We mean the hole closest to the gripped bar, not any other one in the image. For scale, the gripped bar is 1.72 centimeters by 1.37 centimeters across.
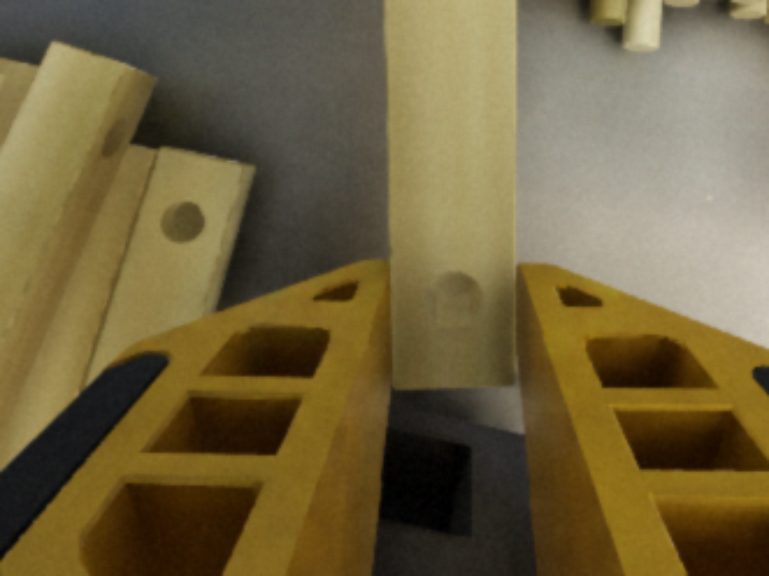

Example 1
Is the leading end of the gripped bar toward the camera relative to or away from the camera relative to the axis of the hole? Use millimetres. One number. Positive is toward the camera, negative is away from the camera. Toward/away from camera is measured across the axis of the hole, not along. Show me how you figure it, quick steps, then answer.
Leading end at (452, 359), hole at (414, 476)
Gap along the axis ≈ 21.7 mm
Pushed straight in, it lands at (419, 461)
Its miss has a component of 15.6 px away from the camera
Scale that way ≈ 5.79 px/mm
Offset = 15.6 / 5.79 = 2.7 mm
Answer: -2.7
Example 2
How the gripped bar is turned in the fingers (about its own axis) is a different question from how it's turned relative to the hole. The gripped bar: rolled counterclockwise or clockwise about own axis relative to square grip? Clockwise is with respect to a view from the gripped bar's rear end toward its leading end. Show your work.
Across its leading end, its midline runs from (395, 361) to (509, 358)
Square in the fingers, that would run from (395, 359) to (509, 359)
So it's rolled about 2° counterclockwise
Answer: Counterclockwise
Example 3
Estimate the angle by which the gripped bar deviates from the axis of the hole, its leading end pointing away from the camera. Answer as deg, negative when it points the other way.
-8
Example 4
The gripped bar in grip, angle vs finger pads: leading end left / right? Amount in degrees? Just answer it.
1 degree right
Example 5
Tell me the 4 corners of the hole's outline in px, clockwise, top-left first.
(365, 422), (471, 446), (471, 538), (349, 512)
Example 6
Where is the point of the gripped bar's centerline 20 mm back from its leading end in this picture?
(451, 233)
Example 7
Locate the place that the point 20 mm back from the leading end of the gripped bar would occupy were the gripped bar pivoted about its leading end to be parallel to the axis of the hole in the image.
(488, 251)
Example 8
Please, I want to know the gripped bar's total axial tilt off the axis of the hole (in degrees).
19
